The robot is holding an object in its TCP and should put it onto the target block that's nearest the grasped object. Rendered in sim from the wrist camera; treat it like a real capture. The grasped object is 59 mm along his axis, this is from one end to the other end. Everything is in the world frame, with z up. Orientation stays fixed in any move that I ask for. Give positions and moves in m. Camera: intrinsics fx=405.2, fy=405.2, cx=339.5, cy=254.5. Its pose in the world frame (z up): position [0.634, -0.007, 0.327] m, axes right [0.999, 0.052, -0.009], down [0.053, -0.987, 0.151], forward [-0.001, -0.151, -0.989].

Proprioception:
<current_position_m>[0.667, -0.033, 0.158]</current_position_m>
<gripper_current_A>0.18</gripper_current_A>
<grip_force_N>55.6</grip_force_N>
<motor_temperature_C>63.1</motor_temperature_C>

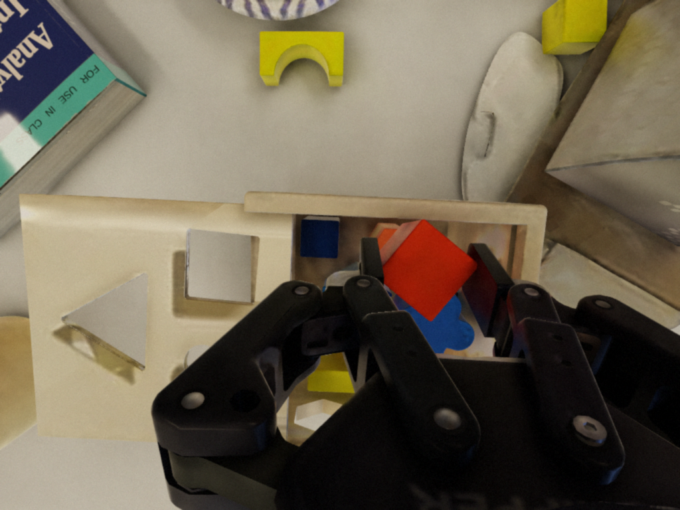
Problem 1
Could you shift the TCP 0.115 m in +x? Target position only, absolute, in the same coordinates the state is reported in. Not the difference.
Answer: [0.782, -0.033, 0.158]
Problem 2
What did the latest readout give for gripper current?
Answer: 0.18 A
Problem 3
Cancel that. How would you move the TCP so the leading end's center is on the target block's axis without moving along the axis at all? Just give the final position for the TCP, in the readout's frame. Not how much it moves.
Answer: [0.667, -0.033, 0.158]
